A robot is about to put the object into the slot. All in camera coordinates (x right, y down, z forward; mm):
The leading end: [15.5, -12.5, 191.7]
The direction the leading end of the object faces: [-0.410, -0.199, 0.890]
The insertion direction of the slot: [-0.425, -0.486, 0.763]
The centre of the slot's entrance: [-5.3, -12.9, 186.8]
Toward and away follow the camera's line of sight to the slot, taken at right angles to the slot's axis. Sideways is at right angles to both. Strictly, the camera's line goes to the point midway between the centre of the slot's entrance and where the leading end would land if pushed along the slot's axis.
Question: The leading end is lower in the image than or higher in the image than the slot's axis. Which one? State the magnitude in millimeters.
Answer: 13.9 mm higher
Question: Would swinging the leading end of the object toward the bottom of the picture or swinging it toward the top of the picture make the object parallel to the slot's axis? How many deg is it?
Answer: 12° up
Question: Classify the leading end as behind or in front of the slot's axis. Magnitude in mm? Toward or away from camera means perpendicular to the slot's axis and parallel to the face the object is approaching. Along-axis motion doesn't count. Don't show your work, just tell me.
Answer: 15.3 mm behind
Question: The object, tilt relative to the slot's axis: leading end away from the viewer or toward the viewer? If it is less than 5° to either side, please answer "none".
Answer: away
